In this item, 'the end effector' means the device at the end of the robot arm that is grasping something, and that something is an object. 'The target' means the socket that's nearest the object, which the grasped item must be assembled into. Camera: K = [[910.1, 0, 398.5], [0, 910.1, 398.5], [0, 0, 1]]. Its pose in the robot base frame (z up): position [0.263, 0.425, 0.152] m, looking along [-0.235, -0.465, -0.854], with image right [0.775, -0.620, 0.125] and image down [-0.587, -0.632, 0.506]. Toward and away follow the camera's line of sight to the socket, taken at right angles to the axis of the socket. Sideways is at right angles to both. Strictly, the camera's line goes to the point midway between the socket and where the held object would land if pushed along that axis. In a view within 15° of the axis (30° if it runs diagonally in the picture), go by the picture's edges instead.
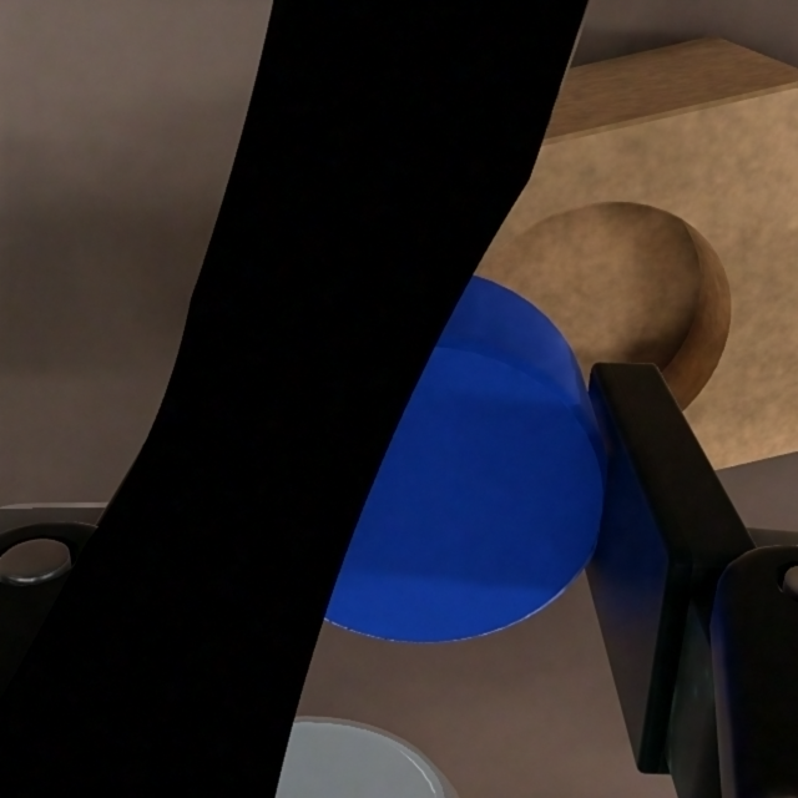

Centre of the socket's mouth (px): [592, 340]
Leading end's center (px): [422, 421]
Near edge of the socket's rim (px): [543, 219]
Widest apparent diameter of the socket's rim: 292 px
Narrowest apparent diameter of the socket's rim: 240 px
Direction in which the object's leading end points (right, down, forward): [0.03, -0.49, 0.87]
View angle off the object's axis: 30.6°
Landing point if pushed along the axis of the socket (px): [403, 352]
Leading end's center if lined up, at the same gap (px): [638, 406]
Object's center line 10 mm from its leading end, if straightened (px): [436, 471]
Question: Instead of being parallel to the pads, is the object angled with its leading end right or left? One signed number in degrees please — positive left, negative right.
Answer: 0.0
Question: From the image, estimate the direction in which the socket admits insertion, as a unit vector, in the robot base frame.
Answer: [0.00, 0.00, -1.00]
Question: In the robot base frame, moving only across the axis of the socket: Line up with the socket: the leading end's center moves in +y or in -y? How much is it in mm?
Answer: -y, 16.1 mm
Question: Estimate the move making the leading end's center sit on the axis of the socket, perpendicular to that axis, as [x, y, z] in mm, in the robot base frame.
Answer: [20.3, -16.1, 0.0]
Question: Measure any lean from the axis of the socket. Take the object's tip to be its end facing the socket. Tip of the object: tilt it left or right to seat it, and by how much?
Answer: Left by 7.5°
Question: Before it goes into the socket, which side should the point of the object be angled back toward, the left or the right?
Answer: It should be angled back toward the left.
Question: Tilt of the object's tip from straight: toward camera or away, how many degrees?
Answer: Away, 5.3°
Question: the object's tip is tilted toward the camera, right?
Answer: no
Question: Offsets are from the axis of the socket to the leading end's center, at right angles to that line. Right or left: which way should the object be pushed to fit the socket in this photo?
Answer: It should be pushed to the right.
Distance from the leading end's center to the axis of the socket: 26.0 mm
